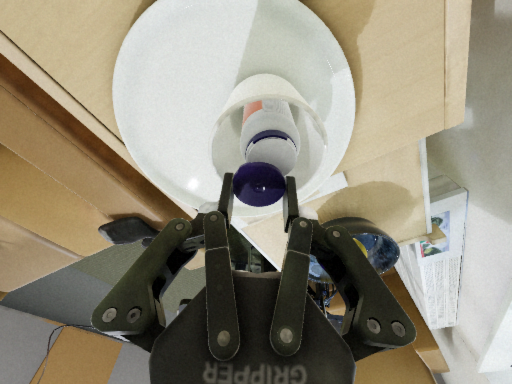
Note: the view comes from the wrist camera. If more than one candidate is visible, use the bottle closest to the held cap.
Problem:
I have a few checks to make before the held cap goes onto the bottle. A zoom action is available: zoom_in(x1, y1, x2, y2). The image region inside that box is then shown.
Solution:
zoom_in(170, 100, 290, 220)
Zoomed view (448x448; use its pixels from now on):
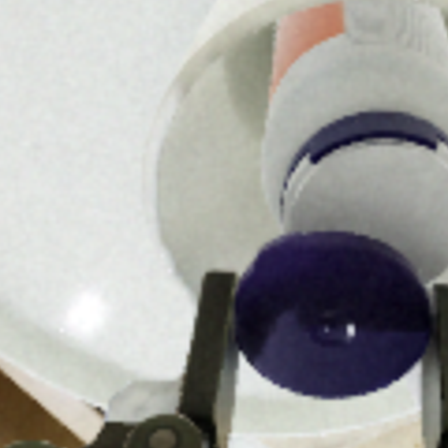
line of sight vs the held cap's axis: 38 degrees
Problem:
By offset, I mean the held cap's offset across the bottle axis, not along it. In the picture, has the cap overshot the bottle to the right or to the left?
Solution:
It has overshot to the left.
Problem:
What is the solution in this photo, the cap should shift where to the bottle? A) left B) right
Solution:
B
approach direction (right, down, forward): [0.00, -0.65, 0.76]
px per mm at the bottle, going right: 5.1
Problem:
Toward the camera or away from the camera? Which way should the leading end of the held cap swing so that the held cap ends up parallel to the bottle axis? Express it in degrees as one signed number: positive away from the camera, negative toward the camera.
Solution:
-1
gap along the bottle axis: 12 mm
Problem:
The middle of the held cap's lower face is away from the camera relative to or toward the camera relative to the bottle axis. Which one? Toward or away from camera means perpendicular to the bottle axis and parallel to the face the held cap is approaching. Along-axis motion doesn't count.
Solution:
away
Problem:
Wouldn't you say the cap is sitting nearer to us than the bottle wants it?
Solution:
No
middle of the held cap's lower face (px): [330, 312]
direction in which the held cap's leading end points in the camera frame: [0.03, -0.65, 0.76]
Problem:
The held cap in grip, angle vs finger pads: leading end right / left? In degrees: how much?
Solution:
Can't tell exactly from this view: somewhere between 30 degrees left and 6 degrees right. I'd look again from closer, or from another side.
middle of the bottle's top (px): [379, 228]
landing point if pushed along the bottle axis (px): [330, 276]
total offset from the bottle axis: 15 mm
